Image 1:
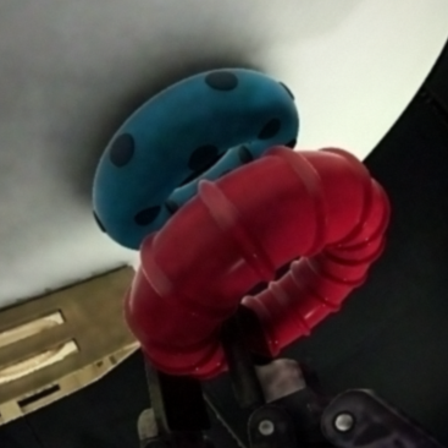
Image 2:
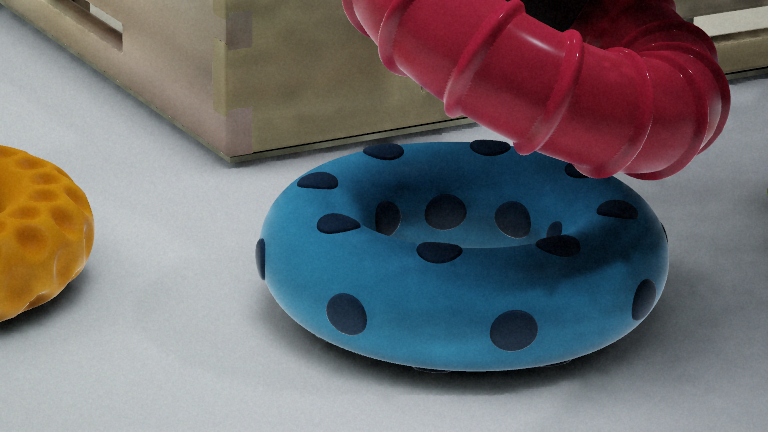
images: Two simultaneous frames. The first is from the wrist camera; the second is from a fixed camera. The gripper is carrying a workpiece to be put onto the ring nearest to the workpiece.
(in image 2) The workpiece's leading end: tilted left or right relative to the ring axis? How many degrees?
Left, 25°
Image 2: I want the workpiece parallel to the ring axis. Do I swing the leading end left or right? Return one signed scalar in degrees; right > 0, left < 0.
+25
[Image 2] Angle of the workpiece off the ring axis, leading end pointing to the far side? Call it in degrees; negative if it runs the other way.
+3
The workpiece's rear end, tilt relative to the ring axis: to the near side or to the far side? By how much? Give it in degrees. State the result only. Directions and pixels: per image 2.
Near side, 3°
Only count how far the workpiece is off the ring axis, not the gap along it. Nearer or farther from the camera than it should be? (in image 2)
farther
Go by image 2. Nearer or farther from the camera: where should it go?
nearer
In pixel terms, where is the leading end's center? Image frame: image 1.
[249, 251]
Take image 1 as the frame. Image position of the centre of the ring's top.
[222, 196]
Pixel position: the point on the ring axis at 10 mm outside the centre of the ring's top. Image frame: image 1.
[236, 215]
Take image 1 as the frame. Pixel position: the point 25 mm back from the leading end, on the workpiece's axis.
[287, 304]
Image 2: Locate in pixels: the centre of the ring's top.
[467, 191]
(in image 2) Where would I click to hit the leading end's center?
[505, 84]
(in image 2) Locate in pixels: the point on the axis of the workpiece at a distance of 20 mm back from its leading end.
[545, 12]
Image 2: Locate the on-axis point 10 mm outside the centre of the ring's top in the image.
[468, 151]
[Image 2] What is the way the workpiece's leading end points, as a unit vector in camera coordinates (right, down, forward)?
[-0.43, 0.81, 0.40]
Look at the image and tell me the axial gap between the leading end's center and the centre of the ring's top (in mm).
25.7 mm
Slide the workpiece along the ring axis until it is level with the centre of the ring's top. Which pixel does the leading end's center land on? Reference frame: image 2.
[501, 188]
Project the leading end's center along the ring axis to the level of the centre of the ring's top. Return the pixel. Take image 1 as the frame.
[210, 197]
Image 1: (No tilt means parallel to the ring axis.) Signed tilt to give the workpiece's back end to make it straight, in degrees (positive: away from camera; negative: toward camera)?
+25°
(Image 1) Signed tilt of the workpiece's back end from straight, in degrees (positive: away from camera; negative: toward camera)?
-25°
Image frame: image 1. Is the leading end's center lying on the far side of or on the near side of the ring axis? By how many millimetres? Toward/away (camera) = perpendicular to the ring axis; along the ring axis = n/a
Near side, 7.6 mm
